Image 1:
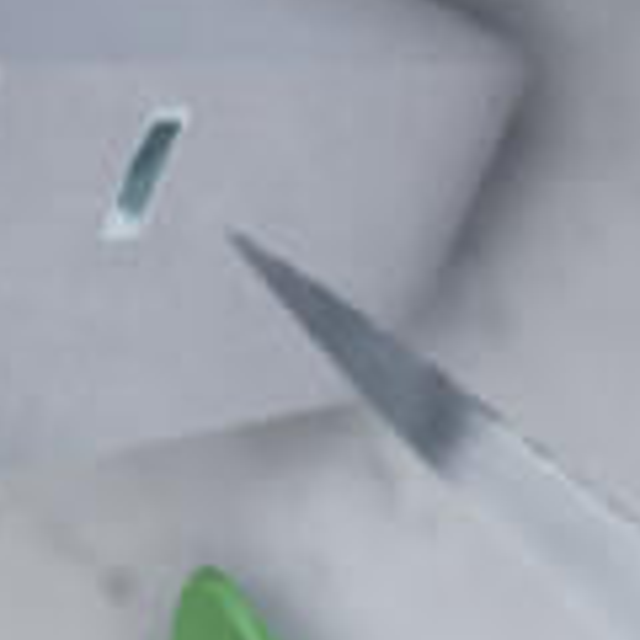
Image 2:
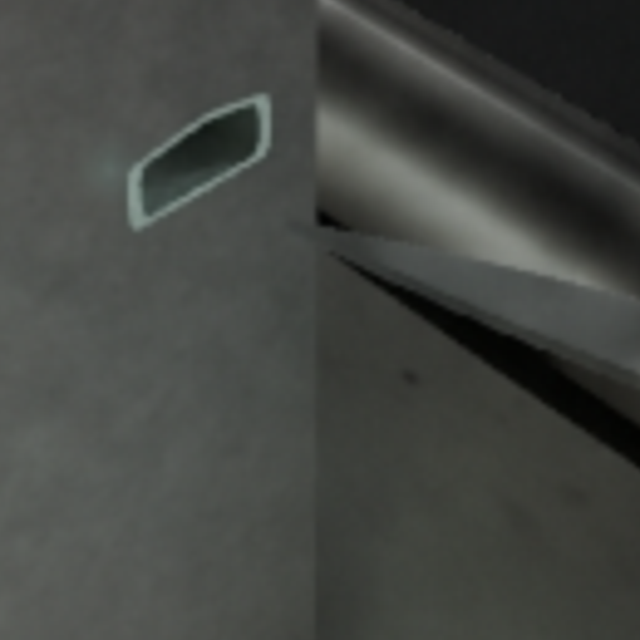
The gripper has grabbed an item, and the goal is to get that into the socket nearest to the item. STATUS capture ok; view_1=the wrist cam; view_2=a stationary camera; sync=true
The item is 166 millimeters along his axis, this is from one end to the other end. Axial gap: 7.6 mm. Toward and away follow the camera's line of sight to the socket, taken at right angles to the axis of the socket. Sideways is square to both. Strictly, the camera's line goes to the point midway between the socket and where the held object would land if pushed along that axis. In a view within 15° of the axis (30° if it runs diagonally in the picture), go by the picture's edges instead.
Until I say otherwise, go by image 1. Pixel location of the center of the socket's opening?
[143, 174]
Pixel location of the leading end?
[222, 226]
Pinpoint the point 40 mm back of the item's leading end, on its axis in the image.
[564, 525]
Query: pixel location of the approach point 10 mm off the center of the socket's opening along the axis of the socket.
[245, 240]
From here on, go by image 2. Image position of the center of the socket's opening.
[201, 155]
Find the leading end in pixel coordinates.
[286, 225]
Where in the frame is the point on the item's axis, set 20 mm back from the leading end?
[542, 303]
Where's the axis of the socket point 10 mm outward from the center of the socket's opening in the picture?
[317, 242]
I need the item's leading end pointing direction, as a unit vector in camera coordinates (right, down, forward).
[-0.67, -0.12, 0.73]
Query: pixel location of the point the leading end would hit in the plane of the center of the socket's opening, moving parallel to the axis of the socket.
[199, 160]
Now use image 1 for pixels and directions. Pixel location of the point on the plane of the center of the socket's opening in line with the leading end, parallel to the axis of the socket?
[144, 175]
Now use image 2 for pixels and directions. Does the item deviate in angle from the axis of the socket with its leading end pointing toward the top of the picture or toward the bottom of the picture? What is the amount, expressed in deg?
down, 13°
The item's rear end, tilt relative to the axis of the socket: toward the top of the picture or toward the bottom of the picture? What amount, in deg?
up, 13°
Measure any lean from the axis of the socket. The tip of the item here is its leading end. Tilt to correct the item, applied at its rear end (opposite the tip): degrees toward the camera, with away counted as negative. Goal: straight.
-16°
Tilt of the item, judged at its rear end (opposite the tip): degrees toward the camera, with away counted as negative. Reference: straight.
16°
